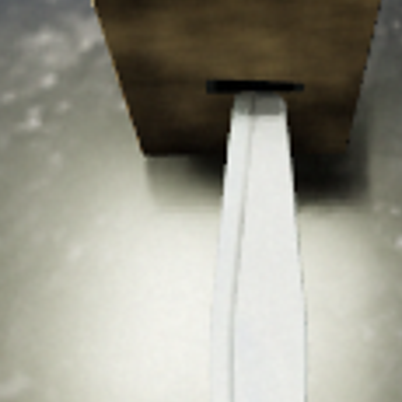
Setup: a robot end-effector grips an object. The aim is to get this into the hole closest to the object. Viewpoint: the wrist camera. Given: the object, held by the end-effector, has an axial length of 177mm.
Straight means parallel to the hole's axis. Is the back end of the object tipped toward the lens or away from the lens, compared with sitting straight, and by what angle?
Toward the lens, 9°

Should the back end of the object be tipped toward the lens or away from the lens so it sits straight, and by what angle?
Away from the lens, 9°

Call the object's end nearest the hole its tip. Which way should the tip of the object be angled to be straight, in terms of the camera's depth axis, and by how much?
Toward the camera, 9°
